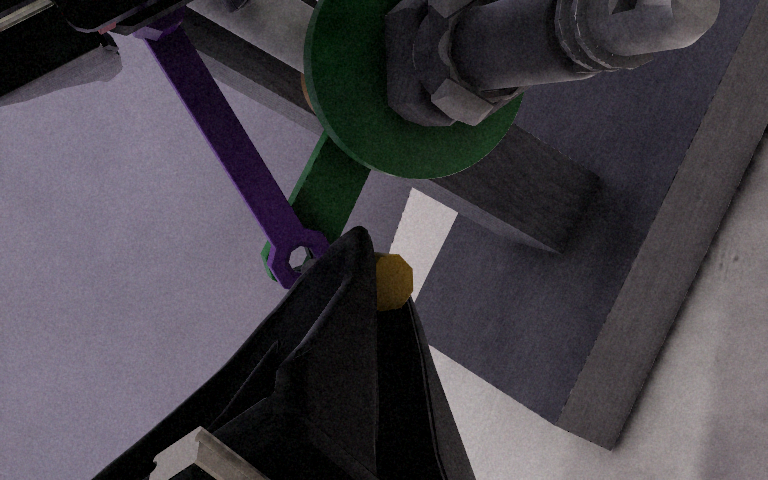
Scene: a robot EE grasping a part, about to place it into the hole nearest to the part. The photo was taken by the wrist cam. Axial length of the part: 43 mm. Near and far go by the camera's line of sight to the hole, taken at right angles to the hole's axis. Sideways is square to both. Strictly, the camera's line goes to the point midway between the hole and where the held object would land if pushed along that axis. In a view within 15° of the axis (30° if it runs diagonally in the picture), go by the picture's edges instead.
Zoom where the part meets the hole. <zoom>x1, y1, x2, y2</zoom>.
<zoom>260, 240, 360, 340</zoom>
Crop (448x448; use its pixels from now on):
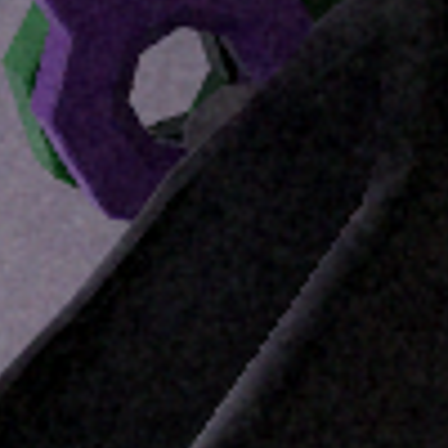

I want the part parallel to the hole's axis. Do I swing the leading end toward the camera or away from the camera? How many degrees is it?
Unclear from this view: probably between 17.0° toward and 16.0° away. A closer look or another angle would help.

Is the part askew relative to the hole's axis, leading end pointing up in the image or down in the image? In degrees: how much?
Unclear from this view: somewhere between 4.0° down and 37.0° down. A closer look or another angle would help.

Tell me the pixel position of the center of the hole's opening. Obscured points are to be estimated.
(196, 92)

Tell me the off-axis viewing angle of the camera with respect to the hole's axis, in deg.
16.9°

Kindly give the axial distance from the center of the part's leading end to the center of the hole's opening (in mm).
4.0 mm

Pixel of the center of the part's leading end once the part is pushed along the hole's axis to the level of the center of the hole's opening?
(183, 122)

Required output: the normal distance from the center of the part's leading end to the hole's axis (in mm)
2.0 mm
